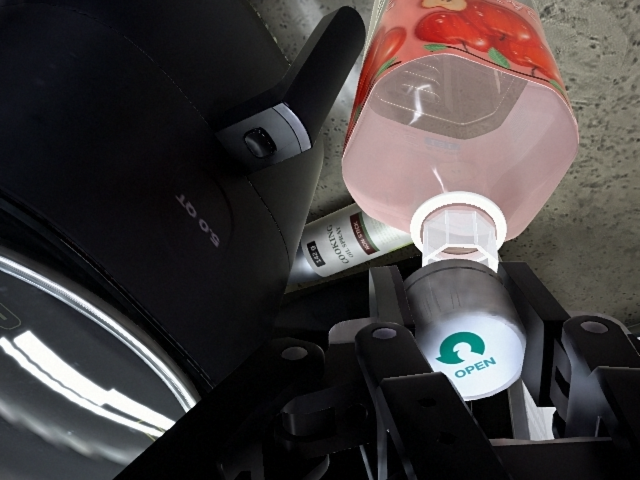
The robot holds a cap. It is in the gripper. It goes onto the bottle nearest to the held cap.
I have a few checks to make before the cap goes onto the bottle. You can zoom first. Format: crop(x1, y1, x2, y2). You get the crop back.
crop(250, 100, 630, 480)
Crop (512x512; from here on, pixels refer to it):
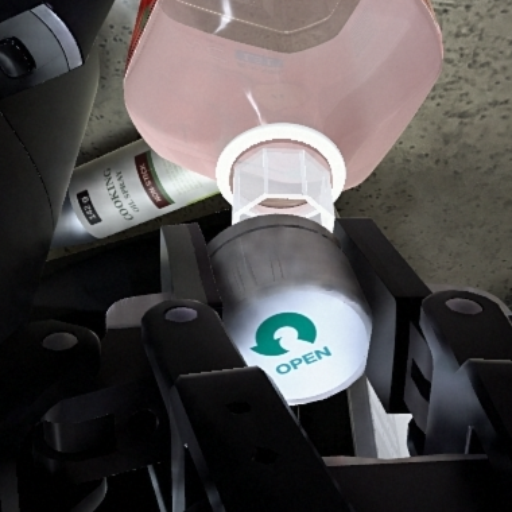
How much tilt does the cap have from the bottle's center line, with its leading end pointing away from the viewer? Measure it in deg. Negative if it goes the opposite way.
8.9
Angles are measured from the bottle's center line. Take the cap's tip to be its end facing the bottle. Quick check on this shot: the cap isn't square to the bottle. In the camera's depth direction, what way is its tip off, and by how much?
Away from the camera, 8.9°
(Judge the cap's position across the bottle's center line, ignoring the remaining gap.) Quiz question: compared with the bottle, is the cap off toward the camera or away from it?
Toward it
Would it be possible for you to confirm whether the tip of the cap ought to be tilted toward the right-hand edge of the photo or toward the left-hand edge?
It ought to be tilted toward the right-hand edge.
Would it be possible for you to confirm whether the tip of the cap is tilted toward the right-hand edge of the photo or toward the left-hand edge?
It is tilted toward the left-hand edge.
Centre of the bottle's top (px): (282,231)
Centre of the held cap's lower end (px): (270,278)
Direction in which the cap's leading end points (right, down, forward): [0.01, -0.51, 0.86]
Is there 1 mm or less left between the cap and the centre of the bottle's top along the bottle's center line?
No
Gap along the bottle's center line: 29.7 mm
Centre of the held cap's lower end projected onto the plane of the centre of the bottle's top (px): (266,183)
